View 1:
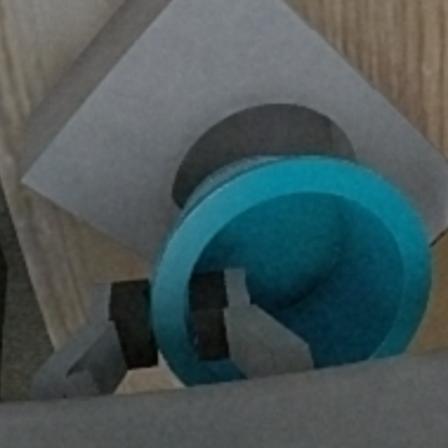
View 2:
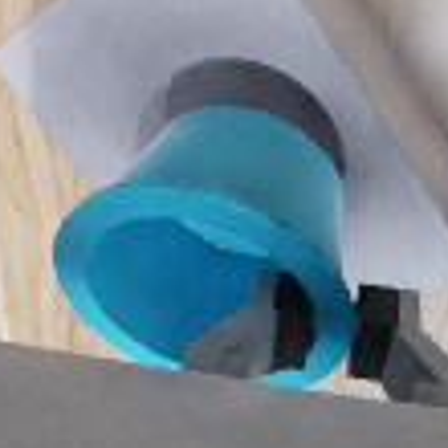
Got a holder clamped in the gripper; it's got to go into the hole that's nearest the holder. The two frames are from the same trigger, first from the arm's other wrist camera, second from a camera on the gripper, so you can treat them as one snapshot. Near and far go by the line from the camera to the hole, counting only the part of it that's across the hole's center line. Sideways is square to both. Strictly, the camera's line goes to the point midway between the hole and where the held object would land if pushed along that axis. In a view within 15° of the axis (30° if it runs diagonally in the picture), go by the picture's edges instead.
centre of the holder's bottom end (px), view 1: x=262, y=239
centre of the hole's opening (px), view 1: x=267, y=192
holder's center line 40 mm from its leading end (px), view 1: x=296, y=296
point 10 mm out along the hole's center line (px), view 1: x=276, y=208
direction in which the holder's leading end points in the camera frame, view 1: [-0.20, -0.26, 0.94]
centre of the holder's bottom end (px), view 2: x=244, y=186
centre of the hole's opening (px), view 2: x=237, y=160
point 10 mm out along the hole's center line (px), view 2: x=227, y=176
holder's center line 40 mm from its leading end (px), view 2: x=200, y=297
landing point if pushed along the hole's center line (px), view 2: x=262, y=154
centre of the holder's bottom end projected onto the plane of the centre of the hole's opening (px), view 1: x=247, y=206
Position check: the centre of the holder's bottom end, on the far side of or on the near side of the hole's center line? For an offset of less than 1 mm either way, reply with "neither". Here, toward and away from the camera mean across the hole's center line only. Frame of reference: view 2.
near side
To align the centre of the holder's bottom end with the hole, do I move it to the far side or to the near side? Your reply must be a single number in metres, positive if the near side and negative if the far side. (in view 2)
-0.0063
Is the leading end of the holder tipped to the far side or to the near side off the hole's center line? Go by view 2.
near side
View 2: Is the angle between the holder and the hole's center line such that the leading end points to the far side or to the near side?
near side
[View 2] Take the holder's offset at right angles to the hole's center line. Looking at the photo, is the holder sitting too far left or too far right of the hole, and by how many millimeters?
Too far right, 5.6 mm
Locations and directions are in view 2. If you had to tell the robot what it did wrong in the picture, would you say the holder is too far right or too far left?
I'd say it's too far right.
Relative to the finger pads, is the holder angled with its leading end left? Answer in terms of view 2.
no
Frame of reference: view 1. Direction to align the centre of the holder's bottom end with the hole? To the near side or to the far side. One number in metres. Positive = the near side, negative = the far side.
0.0014
